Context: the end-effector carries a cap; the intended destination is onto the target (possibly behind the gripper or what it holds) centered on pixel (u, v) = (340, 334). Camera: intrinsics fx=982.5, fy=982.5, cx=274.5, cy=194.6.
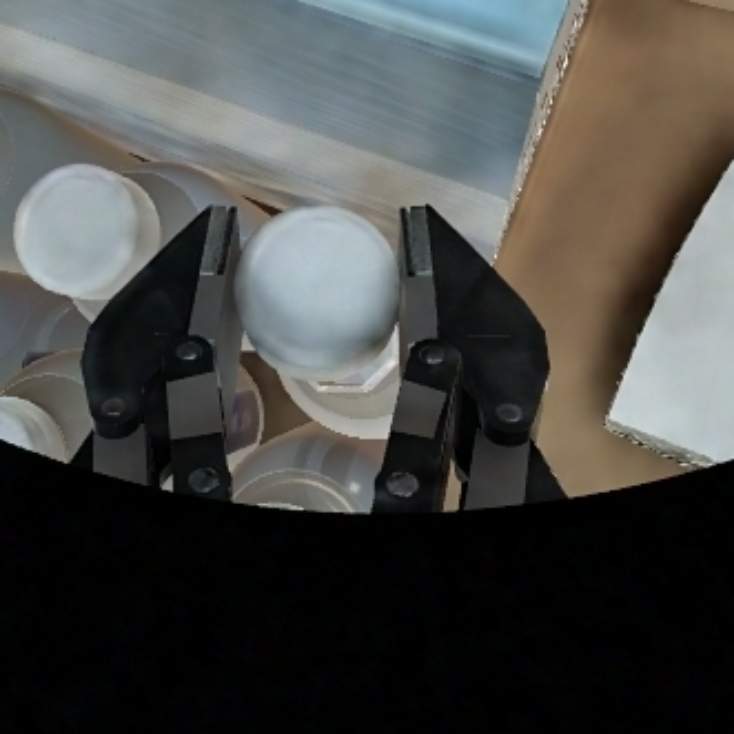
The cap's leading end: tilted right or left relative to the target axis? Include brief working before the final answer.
Leading end at [319, 301]
10 mm back along its center line: [317, 290]
If it were straight, that would be at [311, 299]
The difference has a component of 6.1 px right
At about 5.14 px/mm, that's 6.1 / 5.14 = 1.2 mm
Its tail end leans asin(1.2 / 10) = 7° that way, so its leading end points left
Answer: left

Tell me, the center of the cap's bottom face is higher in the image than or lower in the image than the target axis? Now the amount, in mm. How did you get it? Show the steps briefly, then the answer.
Leading end at [319, 301], target at [340, 334]
Gap along the axis ≈ 19.4 mm
Pushed straight on, it lands at [332, 306]
Its miss has a component of 28.0 px up in the image
Scale that way ≈ 4.56 px/mm
Offset = 28.0 / 4.56 = 6.1 mm
Answer: higher, 6.1 mm

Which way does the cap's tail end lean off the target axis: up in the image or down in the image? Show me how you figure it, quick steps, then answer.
Leading end at [319, 301]
10 mm back along its center line: [317, 290]
If it were straight, that would be at [311, 299]
The difference has a component of 8.4 px up in the image
At about 5.21 px/mm, that's 8.4 / 5.21 = 1.6 mm
Its tail end leans asin(1.6 / 10) = 9° that way, so its leading end points down in the image
Answer: up

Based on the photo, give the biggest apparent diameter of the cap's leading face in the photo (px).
160 px

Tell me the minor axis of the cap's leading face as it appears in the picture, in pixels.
156 px

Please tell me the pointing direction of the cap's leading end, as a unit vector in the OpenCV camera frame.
[0.07, 0.31, 0.95]
